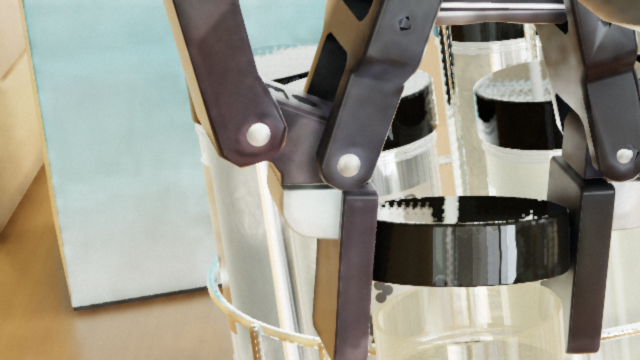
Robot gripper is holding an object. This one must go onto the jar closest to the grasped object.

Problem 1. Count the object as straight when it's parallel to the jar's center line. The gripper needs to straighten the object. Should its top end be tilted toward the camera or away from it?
toward
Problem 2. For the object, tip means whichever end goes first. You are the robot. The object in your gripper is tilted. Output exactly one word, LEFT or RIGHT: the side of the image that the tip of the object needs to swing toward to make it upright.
RIGHT
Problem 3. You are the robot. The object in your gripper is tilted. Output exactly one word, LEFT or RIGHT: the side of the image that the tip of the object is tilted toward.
LEFT
